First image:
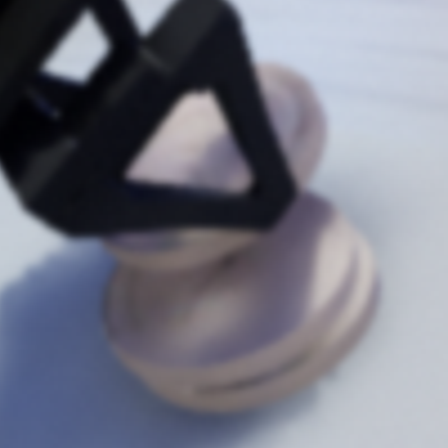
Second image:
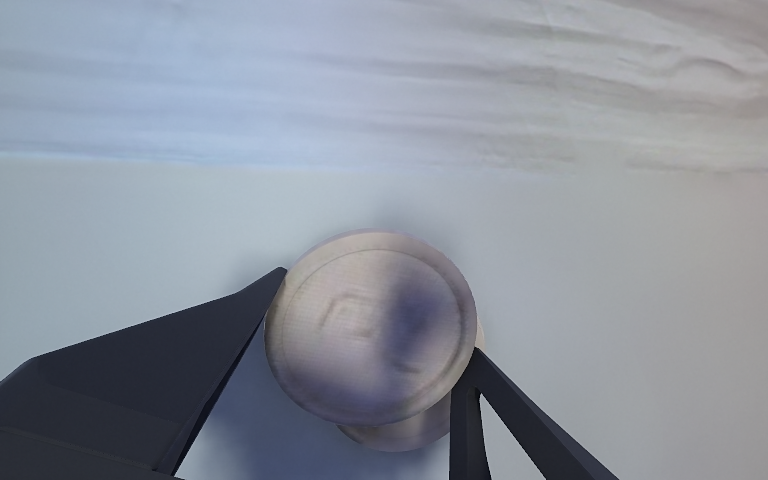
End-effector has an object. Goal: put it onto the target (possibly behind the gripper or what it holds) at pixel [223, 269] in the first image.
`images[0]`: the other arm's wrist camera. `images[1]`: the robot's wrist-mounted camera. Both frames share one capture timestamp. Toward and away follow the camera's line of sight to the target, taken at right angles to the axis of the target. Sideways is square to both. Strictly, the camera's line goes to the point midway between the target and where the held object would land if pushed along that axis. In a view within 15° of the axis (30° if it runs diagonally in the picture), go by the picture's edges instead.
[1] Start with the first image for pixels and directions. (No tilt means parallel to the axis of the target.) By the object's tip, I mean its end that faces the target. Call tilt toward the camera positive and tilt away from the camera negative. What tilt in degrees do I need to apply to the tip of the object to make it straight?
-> +3.5°
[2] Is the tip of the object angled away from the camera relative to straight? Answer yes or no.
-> yes
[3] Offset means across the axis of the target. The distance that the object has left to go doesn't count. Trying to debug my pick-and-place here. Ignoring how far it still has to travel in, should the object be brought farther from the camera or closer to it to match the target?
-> Closer
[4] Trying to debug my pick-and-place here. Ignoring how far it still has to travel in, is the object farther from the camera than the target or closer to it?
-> Farther
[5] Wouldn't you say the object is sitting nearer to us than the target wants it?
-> No
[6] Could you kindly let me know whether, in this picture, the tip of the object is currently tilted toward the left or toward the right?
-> The tip is tilted toward the right.
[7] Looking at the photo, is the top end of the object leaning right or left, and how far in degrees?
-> Left, 9.3°
